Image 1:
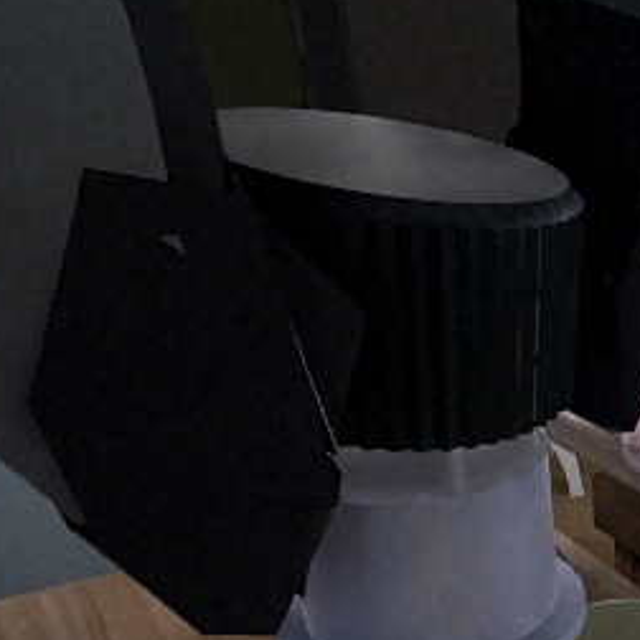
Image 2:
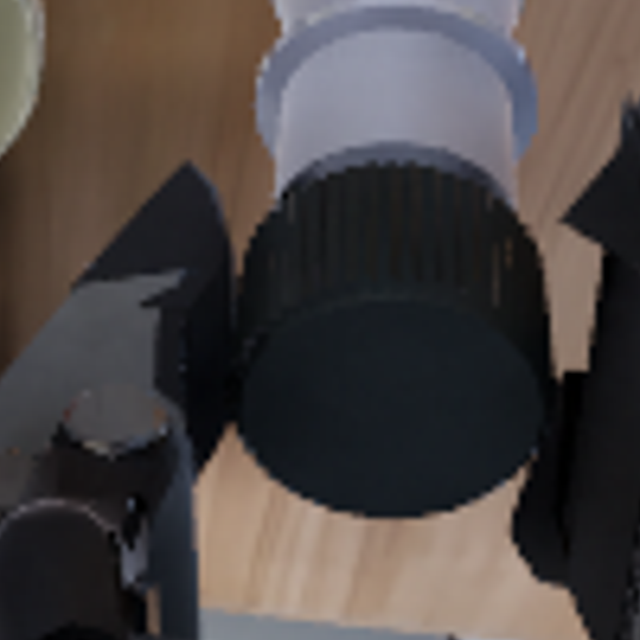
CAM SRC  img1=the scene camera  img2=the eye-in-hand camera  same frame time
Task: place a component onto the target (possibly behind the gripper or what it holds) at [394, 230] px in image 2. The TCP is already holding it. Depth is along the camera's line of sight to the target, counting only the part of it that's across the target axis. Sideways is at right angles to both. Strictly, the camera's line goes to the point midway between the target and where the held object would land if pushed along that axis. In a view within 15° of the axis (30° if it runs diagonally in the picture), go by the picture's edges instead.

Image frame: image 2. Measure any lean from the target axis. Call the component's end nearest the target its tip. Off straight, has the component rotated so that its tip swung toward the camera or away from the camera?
Away from the camera

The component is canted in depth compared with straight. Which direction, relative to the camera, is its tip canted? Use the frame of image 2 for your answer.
Away from the camera
